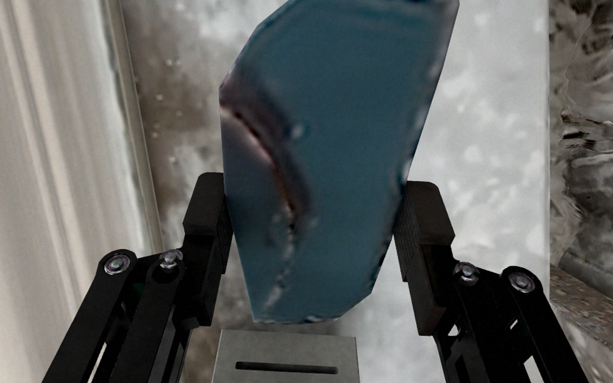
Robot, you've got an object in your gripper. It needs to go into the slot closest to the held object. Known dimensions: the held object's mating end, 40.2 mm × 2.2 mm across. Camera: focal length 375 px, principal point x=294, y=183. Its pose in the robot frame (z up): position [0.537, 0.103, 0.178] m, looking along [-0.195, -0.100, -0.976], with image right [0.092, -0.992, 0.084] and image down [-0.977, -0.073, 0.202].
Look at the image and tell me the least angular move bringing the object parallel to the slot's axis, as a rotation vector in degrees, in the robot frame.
[0, 0, 0]
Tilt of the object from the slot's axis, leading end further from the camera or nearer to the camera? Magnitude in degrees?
0 deg
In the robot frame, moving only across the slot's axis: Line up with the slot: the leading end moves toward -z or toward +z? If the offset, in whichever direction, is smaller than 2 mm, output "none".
+z
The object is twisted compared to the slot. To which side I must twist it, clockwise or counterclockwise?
Clockwise
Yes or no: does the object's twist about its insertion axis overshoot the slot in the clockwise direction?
No
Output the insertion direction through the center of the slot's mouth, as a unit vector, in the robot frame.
[-0.87, -0.06, -0.48]
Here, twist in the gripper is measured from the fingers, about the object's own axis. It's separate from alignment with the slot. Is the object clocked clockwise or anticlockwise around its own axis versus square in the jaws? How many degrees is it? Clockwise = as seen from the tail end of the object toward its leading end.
7 deg anticlockwise
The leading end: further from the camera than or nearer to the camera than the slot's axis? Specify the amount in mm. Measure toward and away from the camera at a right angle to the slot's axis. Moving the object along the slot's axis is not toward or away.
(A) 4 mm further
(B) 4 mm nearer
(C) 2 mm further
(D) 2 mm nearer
A
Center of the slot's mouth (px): x=286, y=368
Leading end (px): x=305, y=322
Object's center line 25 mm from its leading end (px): x=312, y=280
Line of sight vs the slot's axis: 23 deg
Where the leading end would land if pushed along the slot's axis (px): x=299, y=359
